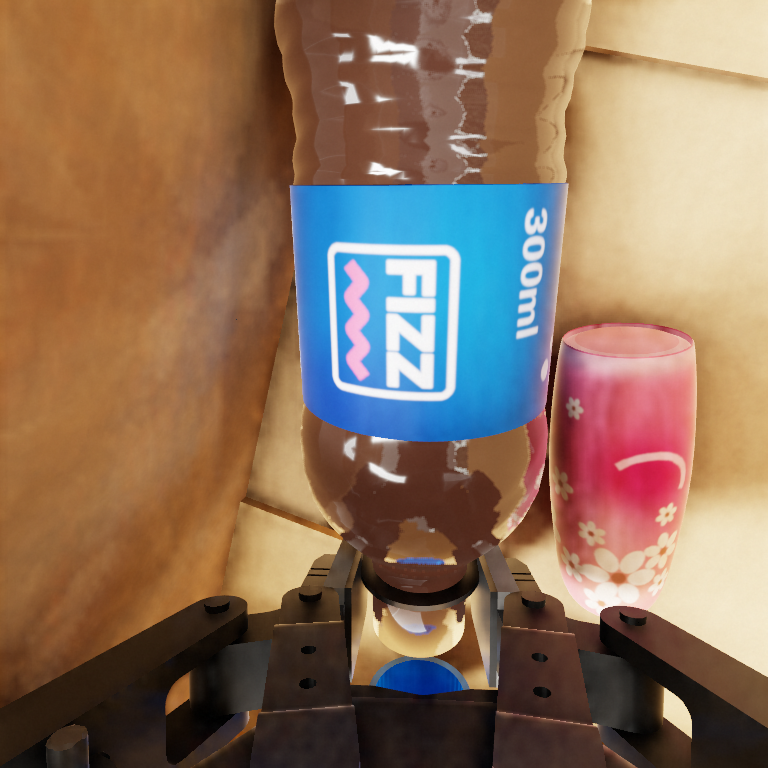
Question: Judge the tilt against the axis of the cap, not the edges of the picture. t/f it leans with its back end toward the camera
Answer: true
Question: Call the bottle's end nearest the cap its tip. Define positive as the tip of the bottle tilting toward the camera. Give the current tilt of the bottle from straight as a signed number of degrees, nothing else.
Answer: -3
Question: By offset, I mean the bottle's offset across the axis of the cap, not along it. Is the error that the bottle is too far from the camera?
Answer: Yes
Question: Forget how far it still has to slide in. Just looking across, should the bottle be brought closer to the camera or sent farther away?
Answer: closer
